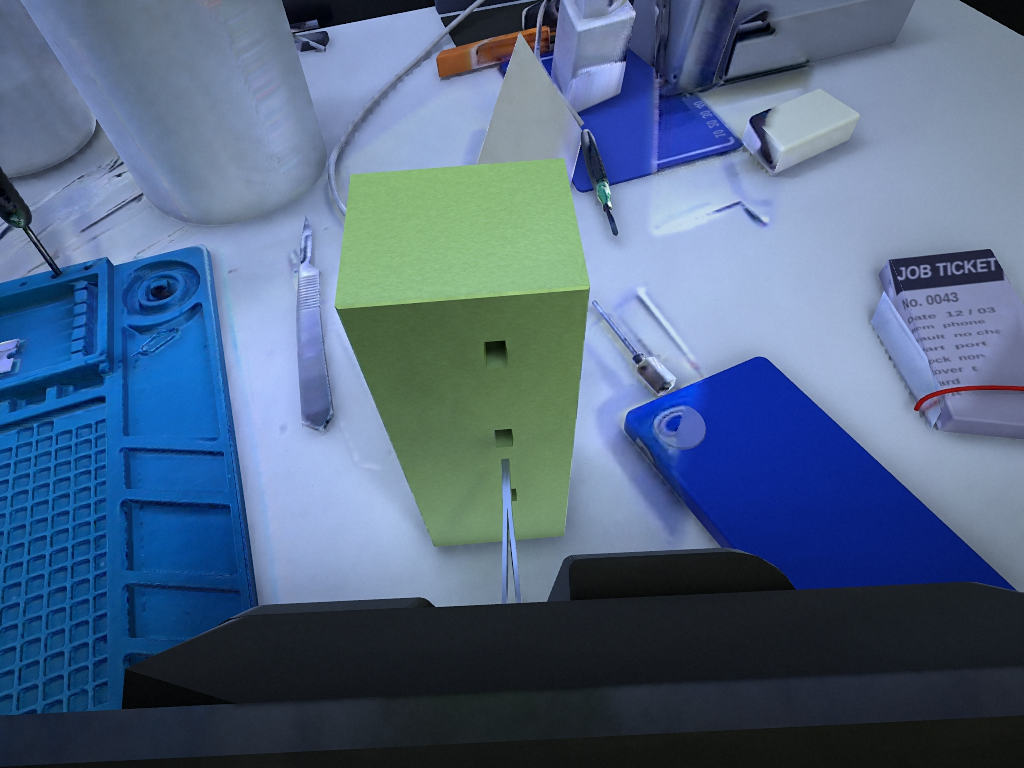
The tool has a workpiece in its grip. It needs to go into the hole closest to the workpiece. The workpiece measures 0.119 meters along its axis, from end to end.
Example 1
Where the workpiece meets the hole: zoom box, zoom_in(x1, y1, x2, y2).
zoom_in(420, 380, 620, 580)
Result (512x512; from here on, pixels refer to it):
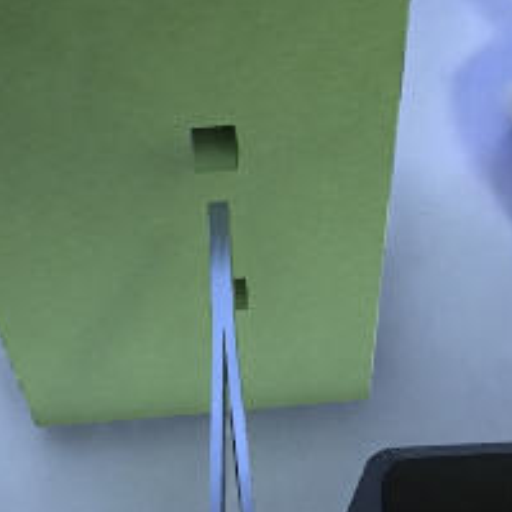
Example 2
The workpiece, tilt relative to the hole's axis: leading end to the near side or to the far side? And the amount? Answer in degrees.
8° to the far side
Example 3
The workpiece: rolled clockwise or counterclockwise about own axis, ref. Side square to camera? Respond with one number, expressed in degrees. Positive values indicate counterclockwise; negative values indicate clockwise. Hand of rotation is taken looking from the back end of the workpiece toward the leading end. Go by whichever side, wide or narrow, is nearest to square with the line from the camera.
1
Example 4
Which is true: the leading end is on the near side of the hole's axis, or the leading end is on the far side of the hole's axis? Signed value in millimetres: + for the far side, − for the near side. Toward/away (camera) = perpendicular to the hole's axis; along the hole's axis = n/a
-2
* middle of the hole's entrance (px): (214, 149)
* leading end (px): (218, 209)
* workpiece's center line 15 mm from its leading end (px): (224, 337)
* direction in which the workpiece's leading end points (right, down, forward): [-0.05, -0.74, 0.67]
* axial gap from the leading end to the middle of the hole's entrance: 8 mm
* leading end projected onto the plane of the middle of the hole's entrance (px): (213, 141)
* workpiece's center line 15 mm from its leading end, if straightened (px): (229, 346)
